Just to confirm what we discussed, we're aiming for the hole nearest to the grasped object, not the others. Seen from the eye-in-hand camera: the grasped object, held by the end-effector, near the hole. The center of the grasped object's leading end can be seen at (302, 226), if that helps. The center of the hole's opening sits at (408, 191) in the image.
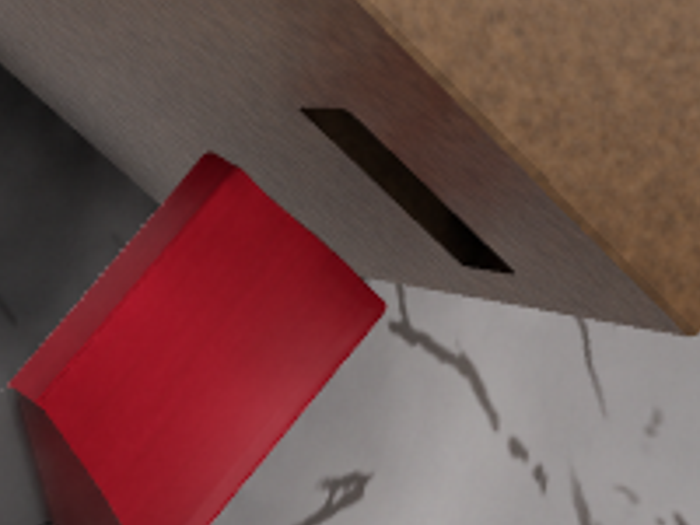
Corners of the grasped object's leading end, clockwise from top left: (207, 145), (238, 163), (394, 305), (359, 283)
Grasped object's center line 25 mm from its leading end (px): (106, 460)
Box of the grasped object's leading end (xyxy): [207, 145, 394, 305]
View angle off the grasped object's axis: 85°
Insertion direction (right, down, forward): [0.56, -0.78, 0.29]
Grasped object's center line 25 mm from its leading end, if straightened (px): (123, 472)
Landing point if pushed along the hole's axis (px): (345, 166)
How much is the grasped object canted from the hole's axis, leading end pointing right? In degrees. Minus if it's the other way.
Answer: +4
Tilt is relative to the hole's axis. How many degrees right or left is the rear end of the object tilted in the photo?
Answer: 4° left.
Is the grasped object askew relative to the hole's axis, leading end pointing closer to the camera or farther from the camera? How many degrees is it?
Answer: Closer, 10°
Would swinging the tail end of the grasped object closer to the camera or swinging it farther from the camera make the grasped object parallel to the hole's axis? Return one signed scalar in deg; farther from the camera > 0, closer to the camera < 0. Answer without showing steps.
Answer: -10
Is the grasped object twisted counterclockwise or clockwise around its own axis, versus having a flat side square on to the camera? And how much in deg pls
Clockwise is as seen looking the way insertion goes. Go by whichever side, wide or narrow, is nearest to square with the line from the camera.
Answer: Clockwise, 29°
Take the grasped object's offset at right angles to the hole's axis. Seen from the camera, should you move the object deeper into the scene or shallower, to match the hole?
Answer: Shallower
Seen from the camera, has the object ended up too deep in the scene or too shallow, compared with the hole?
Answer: Too deep
